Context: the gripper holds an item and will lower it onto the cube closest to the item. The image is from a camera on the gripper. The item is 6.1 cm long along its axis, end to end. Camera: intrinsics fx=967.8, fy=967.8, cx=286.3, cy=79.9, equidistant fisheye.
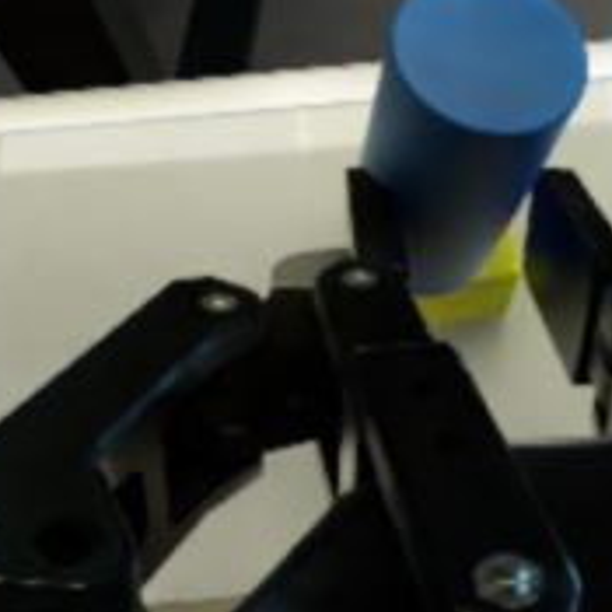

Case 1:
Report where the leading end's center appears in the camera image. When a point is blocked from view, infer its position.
[421, 226]

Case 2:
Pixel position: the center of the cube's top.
[442, 221]

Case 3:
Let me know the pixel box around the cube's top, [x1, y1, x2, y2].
[365, 150, 523, 296]

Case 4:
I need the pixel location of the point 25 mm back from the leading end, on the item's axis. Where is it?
[447, 166]

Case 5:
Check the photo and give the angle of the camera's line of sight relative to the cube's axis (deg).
22

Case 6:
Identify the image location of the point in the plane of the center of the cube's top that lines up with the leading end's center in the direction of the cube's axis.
[421, 237]

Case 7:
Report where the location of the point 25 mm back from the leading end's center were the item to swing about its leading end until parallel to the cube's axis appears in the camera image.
[423, 173]

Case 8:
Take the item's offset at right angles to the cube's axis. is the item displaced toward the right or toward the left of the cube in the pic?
toward the left

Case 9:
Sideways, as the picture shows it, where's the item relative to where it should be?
Too far left

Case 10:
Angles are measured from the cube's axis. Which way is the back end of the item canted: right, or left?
It's canted right.

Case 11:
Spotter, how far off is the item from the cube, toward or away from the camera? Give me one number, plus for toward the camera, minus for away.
+3.8 mm

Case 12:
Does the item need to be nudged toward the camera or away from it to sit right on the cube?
Away from it

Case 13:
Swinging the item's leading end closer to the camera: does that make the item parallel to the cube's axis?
no

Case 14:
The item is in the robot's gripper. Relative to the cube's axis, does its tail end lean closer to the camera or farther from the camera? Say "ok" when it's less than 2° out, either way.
farther
